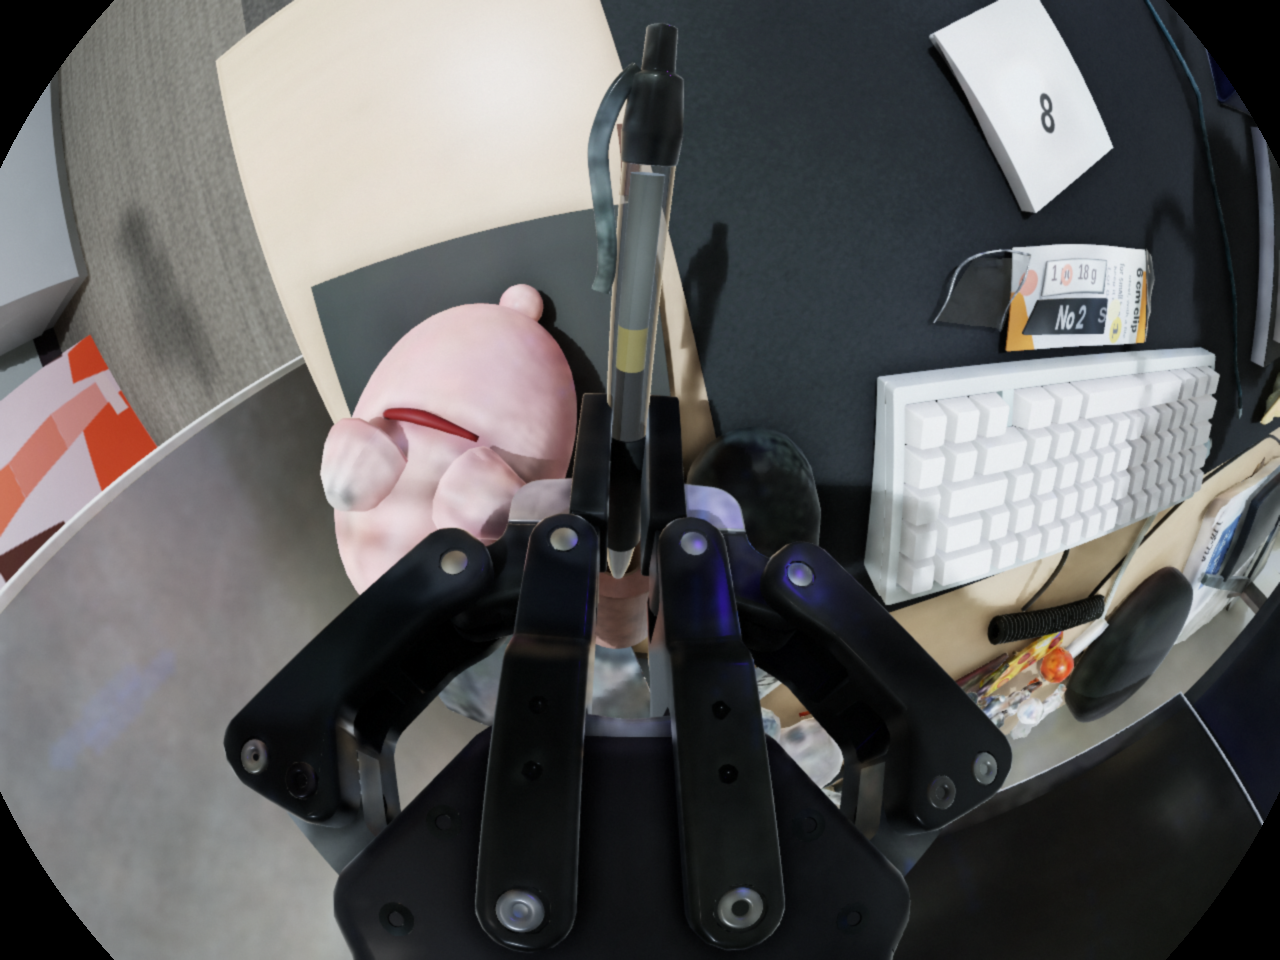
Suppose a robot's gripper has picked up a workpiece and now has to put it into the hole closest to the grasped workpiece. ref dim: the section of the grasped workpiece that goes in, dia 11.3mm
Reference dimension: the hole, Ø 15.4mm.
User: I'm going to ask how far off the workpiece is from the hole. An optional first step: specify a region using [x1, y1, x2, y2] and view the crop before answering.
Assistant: [490, 470, 690, 670]
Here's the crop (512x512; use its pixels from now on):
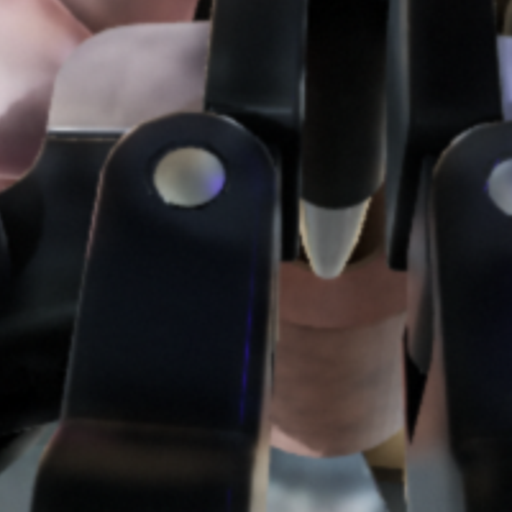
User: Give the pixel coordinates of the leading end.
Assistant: (327, 267)
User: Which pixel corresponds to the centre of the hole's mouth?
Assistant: (329, 216)
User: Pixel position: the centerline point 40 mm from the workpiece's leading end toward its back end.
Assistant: (345, 21)
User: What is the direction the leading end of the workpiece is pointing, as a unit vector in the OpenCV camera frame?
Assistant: [-0.08, 0.75, 0.65]
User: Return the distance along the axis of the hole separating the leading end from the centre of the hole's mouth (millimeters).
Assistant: 3.2 mm
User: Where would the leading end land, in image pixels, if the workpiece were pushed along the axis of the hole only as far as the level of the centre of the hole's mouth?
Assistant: (326, 280)
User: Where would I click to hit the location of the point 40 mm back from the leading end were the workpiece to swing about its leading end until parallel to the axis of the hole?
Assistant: (336, 57)
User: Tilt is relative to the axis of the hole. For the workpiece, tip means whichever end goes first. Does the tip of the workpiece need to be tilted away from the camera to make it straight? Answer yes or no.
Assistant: yes
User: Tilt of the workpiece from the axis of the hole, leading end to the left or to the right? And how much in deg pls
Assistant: Left, 1.1 deg
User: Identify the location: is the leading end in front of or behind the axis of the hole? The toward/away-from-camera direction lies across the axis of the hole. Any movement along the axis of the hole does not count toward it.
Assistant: In front
